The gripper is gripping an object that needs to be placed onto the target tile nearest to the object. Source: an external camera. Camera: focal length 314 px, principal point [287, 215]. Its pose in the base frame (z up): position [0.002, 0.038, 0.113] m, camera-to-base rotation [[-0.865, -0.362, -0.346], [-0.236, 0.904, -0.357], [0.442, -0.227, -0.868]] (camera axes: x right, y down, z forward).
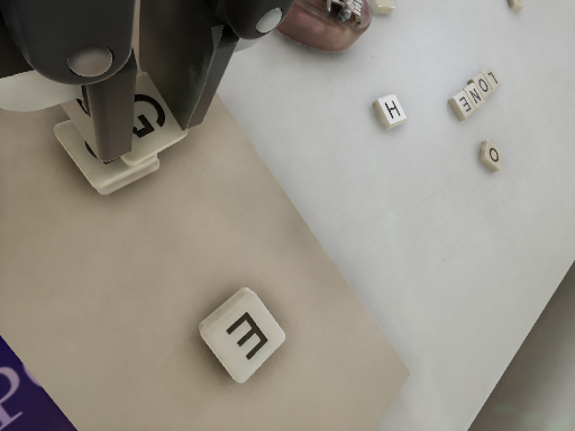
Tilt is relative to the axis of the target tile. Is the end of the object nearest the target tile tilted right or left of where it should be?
left

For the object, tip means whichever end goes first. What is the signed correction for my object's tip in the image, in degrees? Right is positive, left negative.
3°

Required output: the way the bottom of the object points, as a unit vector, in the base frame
[0.09, -0.07, -0.99]

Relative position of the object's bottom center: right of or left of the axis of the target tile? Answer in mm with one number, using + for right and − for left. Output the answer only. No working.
7

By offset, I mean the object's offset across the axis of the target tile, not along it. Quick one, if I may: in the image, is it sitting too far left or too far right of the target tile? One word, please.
right

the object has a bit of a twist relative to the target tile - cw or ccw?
ccw

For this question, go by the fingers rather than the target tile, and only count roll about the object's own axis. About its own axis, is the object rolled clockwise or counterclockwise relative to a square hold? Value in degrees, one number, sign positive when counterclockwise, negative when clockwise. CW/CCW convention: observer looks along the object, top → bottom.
5

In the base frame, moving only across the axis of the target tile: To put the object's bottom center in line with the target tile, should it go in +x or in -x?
+x

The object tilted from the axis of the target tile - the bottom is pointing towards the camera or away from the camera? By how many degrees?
Away, 6°

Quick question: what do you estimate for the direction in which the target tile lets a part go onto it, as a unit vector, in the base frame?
[0.00, 0.00, -1.00]

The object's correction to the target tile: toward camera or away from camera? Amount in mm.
Toward camera, 4 mm.

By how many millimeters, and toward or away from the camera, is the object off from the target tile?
4 mm away from the camera.
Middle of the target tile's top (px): [108, 141]
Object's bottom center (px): [137, 122]
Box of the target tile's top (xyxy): [49, 99, 160, 186]
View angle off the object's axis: 23°
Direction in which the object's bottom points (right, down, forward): [-0.50, 0.13, 0.85]
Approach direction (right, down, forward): [-0.44, 0.23, 0.87]

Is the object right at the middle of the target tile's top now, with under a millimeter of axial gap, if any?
No
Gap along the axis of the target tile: 6 mm
